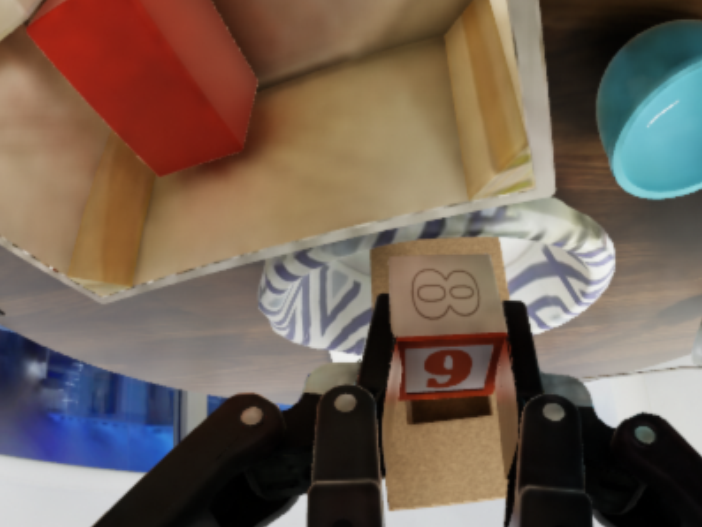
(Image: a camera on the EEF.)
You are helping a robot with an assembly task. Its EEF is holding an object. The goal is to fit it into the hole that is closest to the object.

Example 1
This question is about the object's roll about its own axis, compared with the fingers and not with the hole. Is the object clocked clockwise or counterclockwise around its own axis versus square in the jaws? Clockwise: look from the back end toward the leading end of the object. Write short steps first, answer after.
Across its leading end, its midline runs from (391, 358) to (485, 353)
Square in the fingers, that would run from (392, 353) to (486, 359)
So it's rolled about 8° counterclockwise
=> counterclockwise
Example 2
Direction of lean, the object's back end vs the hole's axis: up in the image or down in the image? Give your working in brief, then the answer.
Leading end at (439, 356)
20 mm back along its center line: (443, 314)
If it were straight, that would be at (433, 335)
The difference has a component of 21.8 px up in the image
At about 3.52 px/mm, that's 21.8 / 3.52 = 6.2 mm
Its back end leans asin(6.2 / 20) = 18° that way, so its leading end points down in the image
=> up
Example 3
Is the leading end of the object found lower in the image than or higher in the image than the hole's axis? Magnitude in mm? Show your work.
Leading end at (439, 356), hole at (445, 377)
Gap along the axis ≈ 25.8 mm
Pushed straight in, it lands at (444, 377)
Its miss has a component of 0.5 px up in the image
Scale that way ≈ 2.75 px/mm
Offset = 0.5 / 2.75 = 0.2 mm
=> higher, 0.2 mm
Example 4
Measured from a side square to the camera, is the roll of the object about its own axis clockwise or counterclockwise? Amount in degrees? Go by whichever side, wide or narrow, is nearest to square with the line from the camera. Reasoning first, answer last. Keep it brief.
Across its leading end, its midline runs from (391, 358) to (485, 353)
Square to the camera, that would run from (392, 351) to (486, 360)
So it's rolled about 10° counterclockwise
=> counterclockwise, 10°
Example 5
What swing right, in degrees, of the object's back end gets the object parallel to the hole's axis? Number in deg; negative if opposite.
-7
